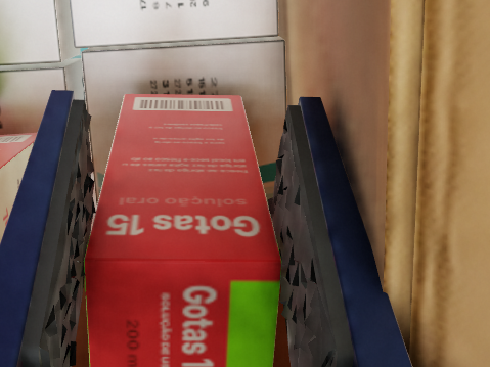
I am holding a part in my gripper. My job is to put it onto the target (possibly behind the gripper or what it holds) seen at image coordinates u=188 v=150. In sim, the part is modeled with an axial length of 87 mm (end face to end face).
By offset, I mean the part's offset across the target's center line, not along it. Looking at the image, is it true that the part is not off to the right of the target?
Yes

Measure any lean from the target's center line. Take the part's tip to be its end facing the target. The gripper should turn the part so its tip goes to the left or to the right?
So the tip goes to the right.

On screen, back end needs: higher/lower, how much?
Higher, 11°

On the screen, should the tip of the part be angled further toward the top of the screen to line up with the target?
No

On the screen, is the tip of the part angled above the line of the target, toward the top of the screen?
Yes

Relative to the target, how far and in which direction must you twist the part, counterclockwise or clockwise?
Twist it 5° counterclockwise.

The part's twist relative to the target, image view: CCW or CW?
CW

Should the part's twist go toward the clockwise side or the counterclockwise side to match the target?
counterclockwise
